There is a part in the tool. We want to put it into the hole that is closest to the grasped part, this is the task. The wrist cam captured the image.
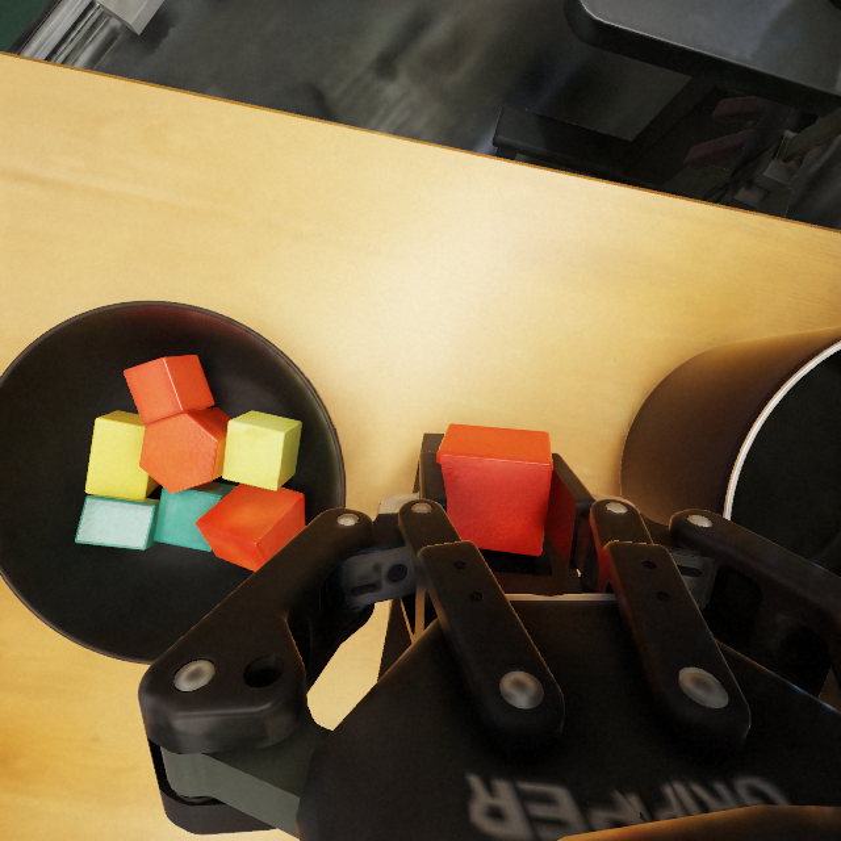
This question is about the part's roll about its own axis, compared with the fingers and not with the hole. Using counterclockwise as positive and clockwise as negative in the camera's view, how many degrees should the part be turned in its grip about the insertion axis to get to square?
+13°

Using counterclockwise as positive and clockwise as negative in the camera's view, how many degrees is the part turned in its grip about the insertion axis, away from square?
-13°

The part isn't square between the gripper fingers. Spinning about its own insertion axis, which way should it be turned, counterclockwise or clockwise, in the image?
counterclockwise

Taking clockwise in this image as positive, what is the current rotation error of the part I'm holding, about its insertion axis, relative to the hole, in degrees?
+7°

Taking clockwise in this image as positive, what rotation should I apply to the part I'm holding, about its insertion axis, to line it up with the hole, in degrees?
-7°

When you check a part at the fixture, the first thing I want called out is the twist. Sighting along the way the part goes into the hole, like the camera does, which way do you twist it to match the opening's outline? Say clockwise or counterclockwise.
counterclockwise

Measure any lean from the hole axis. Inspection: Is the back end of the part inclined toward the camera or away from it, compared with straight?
The back end is inclined 4° away from the camera.

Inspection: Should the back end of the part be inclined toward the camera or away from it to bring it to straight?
The back end should be inclined 4° toward the camera.

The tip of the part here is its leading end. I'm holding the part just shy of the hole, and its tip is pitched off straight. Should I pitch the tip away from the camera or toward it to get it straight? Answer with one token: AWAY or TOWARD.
AWAY
